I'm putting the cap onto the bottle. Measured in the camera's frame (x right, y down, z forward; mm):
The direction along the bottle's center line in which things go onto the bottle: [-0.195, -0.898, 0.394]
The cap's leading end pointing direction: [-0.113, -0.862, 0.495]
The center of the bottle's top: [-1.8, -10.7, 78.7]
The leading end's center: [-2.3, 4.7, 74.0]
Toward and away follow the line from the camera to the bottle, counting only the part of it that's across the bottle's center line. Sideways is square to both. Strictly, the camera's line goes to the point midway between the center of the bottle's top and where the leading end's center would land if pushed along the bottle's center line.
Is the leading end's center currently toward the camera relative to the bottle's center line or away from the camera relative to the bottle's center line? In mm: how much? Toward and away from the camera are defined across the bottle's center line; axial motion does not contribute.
2 mm away
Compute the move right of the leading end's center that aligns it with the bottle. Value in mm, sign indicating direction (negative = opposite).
4
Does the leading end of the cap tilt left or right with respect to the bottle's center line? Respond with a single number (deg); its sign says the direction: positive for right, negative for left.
4
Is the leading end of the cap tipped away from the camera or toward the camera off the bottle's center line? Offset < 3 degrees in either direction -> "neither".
Away
